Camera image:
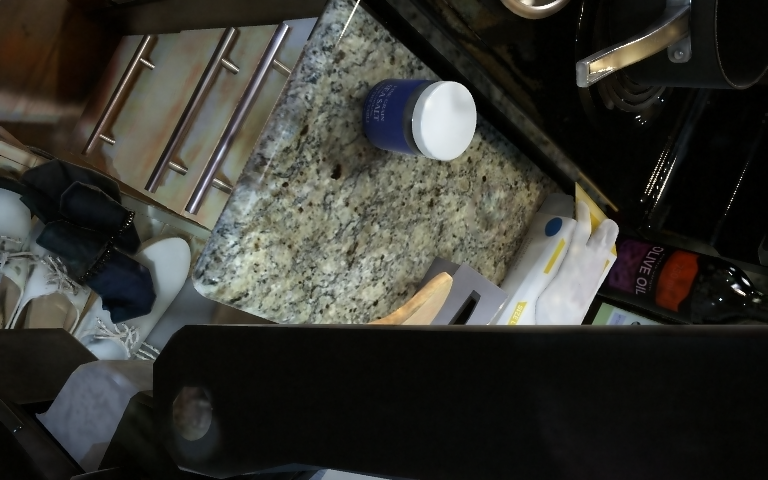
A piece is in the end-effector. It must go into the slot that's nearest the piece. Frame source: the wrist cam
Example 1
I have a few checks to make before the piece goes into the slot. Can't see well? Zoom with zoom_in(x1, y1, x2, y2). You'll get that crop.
zoom_in(400, 270, 540, 410)
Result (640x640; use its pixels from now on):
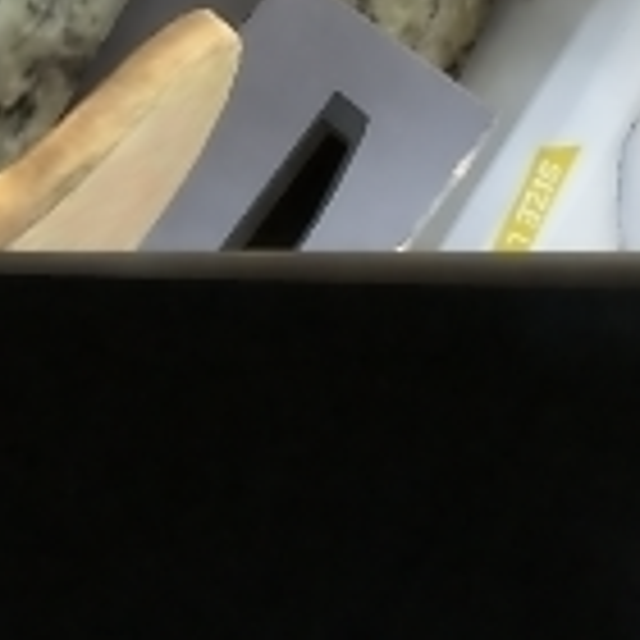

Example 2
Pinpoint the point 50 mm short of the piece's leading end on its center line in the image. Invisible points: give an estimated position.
[53, 237]

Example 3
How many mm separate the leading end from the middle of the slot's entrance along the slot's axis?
Unclear from nearly end-on: roughly 179 to 237 mm. A side view would settle it.

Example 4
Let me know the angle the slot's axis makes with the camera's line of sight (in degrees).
4.5 degrees

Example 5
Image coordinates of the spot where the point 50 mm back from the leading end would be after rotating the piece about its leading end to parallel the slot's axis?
[101, 180]

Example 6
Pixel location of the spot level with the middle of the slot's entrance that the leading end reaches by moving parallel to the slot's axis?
[252, 264]

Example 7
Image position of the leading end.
[147, 205]

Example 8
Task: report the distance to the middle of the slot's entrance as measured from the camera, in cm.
57.5 cm

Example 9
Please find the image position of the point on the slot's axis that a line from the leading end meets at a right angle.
[147, 197]

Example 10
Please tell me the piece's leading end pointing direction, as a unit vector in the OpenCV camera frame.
[0.30, 0.05, 0.95]

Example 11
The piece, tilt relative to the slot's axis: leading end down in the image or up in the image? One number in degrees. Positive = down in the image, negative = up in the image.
-7.5

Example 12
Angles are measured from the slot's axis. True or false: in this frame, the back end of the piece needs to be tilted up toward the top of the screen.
True

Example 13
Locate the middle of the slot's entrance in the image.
[252, 259]

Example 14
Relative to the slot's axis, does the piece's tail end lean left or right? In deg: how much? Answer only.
Left, 6.8 degrees

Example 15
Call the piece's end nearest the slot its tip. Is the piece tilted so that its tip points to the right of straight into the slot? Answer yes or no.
yes
